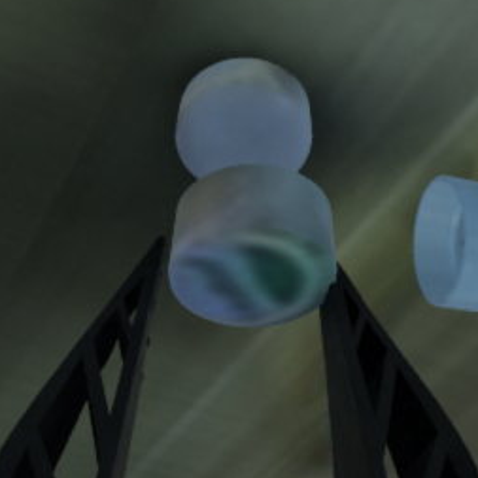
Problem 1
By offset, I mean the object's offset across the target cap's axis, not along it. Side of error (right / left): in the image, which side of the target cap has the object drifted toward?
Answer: Right
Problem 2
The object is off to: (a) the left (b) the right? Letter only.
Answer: b
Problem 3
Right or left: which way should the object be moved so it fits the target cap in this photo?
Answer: left
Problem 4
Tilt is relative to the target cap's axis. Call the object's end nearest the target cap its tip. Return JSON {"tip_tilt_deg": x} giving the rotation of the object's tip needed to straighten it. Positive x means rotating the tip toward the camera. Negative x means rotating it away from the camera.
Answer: {"tip_tilt_deg": -6}
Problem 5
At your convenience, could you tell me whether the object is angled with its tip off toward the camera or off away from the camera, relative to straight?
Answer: Toward
